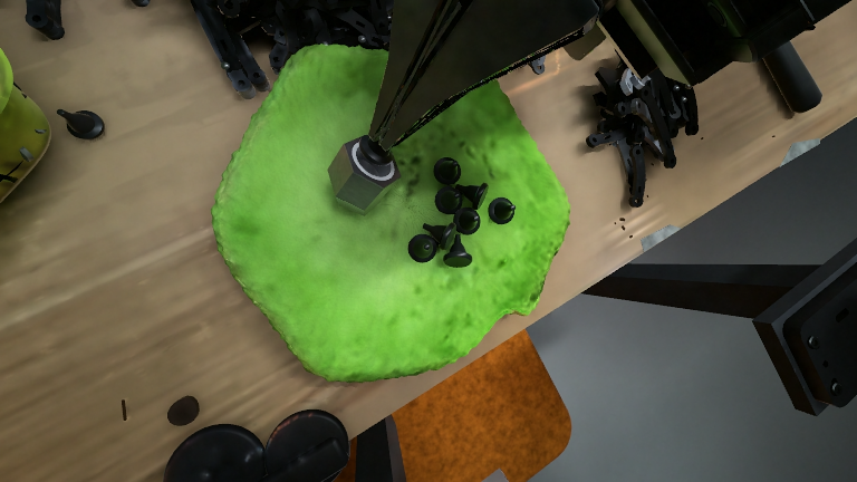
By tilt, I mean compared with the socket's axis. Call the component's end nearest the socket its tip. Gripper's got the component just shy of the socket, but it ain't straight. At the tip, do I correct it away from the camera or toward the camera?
Away
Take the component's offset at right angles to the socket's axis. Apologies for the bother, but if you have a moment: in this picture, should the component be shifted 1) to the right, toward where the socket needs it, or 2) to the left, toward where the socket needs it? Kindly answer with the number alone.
1
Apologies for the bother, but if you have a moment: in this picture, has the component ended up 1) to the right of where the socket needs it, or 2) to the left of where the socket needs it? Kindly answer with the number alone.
2
